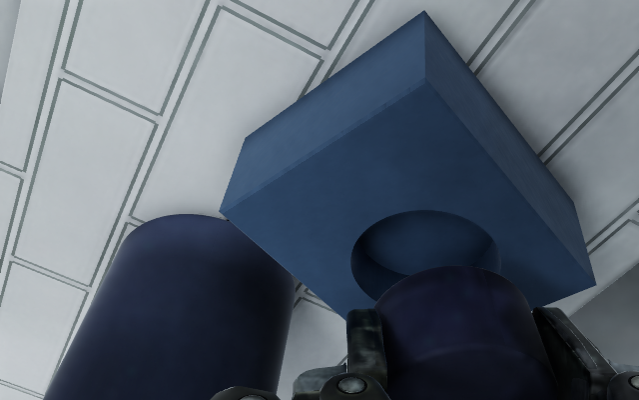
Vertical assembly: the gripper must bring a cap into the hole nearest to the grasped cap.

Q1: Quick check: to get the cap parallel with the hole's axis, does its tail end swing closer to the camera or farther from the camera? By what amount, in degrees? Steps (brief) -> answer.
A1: Leading end at [447, 325]
20 mm back along its center line: [460, 386]
If it were straight, that would be at [450, 391]
The difference has a component of 4.2 px closer to the camera
At about 2.46 px/mm, that's 4.2 / 2.46 = 1.7 mm
Its tail end leans asin(1.7 / 20) = 5° that way, so its leading end points farther from the camera
=> 5° farther
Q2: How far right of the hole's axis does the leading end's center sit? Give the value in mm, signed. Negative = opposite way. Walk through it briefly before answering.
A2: Leading end at [447, 325], hole at [424, 266]
Gap along the axis ≈ 22.5 mm
Pushed straight in, it lands at [445, 264]
Its miss has a component of 20.9 px right
Scale that way ≈ 3.49 px/mm
Offset = 20.9 / 3.49 = 6.0 mm
=> +6.0
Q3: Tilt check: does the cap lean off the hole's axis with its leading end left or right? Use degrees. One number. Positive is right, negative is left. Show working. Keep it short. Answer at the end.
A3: Leading end at [447, 325]
20 mm back along its center line: [460, 386]
If it were straight, that would be at [450, 391]
The difference has a component of 10.4 px right
At about 4.28 px/mm, that's 10.4 / 4.28 = 2.4 mm
Its tail end leans asin(2.4 / 20) = 7° that way, so its leading end points left
=> -7
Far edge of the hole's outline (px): [426, 315]
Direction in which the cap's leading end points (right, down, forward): [0.01, -0.56, 0.83]
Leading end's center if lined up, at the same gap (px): [424, 327]
